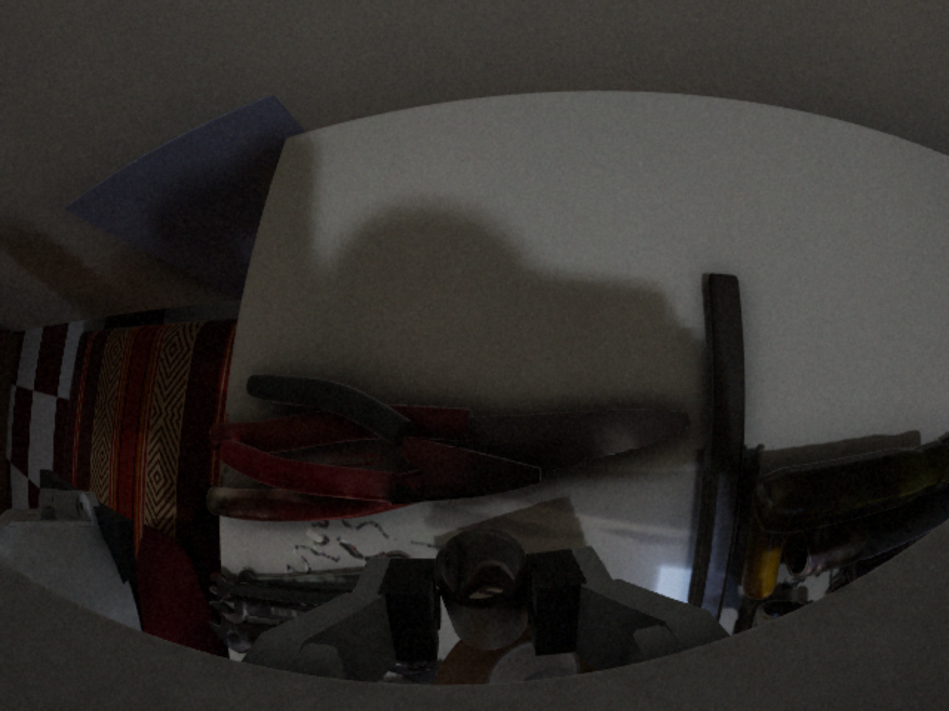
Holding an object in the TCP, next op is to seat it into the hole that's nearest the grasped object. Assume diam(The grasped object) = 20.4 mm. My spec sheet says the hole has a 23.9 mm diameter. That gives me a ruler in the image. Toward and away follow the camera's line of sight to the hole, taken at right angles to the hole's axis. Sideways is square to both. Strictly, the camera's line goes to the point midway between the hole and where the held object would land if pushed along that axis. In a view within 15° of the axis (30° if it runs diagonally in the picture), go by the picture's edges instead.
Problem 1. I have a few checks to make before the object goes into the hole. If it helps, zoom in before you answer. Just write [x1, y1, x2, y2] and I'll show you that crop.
[350, 471, 590, 711]
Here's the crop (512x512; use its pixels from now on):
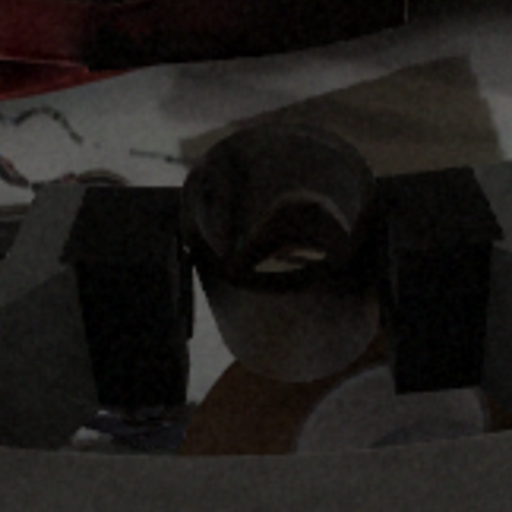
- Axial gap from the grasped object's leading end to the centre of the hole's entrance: 15.2 mm
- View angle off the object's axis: 25.8°
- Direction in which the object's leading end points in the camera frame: [0.11, 0.88, 0.47]
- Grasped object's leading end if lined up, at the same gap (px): (346, 378)
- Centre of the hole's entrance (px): (387, 439)

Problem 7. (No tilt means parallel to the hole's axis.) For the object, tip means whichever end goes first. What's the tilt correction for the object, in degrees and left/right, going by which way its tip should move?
8.8° right

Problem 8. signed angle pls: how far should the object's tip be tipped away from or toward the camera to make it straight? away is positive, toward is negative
-20.1°

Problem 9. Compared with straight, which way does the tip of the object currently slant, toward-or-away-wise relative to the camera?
Away from the camera
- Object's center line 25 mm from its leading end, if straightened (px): (214, 172)
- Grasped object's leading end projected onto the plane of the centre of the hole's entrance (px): (340, 373)
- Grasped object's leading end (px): (298, 309)

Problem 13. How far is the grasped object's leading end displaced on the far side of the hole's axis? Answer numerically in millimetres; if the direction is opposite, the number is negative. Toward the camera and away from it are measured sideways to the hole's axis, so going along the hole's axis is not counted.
13.7

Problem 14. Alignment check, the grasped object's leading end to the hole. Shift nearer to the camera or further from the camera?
Nearer
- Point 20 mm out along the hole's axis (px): (331, 356)
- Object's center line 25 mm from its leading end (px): (279, 206)
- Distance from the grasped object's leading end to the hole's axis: 13.7 mm
